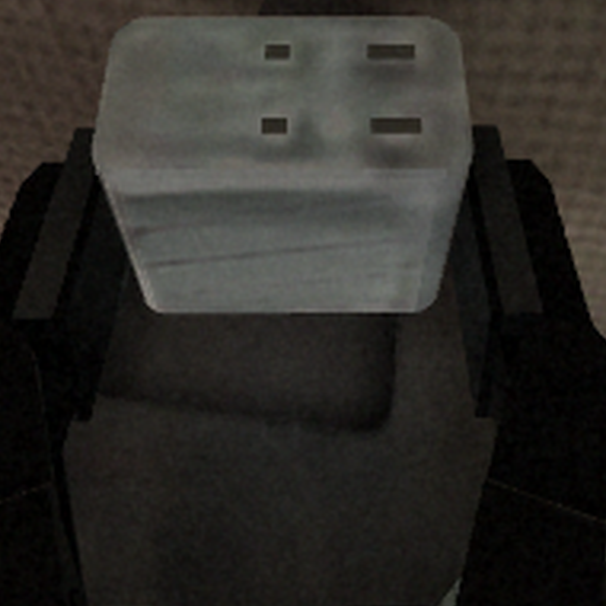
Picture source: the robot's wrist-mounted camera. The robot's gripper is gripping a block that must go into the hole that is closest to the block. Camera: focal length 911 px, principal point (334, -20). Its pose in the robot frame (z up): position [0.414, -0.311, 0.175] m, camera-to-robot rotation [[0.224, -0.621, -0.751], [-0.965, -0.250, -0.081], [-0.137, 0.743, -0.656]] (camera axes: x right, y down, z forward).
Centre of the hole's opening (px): (250, 325)
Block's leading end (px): (292, 240)
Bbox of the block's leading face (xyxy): [140, 173, 440, 316]
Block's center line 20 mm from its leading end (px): (289, 188)
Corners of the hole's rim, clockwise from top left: (129, 228), (404, 264), (390, 438), (79, 393)
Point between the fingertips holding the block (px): (288, 182)
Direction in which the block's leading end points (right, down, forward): [-0.01, 0.65, 0.76]
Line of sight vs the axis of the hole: 21°
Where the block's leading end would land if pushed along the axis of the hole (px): (294, 289)
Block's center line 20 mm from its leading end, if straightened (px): (289, 187)

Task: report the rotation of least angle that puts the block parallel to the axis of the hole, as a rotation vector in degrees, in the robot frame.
[0, 1, 0]

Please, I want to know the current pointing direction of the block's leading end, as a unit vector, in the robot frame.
[-0.98, -0.21, -0.01]

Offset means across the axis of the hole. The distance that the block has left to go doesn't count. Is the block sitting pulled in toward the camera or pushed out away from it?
Pushed out away from the camera, 6 mm.

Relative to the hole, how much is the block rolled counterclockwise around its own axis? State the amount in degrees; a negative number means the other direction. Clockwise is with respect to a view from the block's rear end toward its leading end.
8

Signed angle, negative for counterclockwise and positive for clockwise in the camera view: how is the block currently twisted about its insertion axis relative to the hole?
-8°
